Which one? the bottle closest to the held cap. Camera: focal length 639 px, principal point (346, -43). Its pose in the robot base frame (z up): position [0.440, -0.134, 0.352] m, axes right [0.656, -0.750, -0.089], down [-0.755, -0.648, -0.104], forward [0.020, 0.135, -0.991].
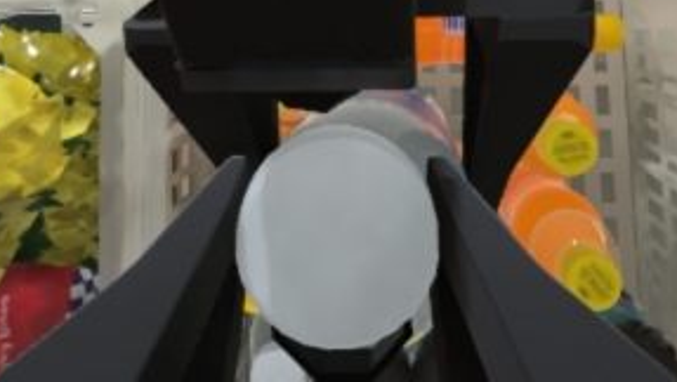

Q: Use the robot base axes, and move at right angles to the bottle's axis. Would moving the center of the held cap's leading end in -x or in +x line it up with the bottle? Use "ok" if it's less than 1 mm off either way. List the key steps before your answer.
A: Move right ≈ 4.0 mm, along [0.43, -0.90, 0.00]
Move away from the camera ≈ 14.6 mm, along [-0.90, -0.43, 0.00]
x: 4.0 × 0.43 + 14.6 × -0.9 = -11.4 mm
Answer: -x
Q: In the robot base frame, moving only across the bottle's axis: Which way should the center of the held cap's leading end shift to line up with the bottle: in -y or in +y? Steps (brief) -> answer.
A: Move right ≈ 4.0 mm, along [0.43, -0.90, 0.00]
Move away from the camera ≈ 14.6 mm, along [-0.90, -0.43, 0.00]
y: 4.0 × -0.9 + 14.6 × -0.43 = -9.9 mm
Answer: -y
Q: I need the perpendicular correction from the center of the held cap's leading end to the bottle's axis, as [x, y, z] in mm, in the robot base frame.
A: [-11.5, -9.9, 0.0]
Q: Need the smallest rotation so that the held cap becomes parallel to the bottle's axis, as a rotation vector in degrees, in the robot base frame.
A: [-5, -3, 0]
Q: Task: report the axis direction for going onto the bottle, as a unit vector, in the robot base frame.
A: [0.00, 0.00, -1.00]
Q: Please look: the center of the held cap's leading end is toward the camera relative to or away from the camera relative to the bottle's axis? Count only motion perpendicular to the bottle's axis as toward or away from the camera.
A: Toward
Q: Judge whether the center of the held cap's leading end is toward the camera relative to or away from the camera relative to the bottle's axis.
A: Toward
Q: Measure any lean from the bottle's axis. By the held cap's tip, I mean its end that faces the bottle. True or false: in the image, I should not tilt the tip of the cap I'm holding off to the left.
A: True
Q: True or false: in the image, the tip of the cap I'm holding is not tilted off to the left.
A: False
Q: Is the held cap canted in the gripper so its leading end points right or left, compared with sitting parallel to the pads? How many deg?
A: 0°
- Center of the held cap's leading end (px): (338, 218)
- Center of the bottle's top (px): (339, 306)
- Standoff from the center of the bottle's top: 3.9 mm
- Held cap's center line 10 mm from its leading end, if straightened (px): (331, 238)
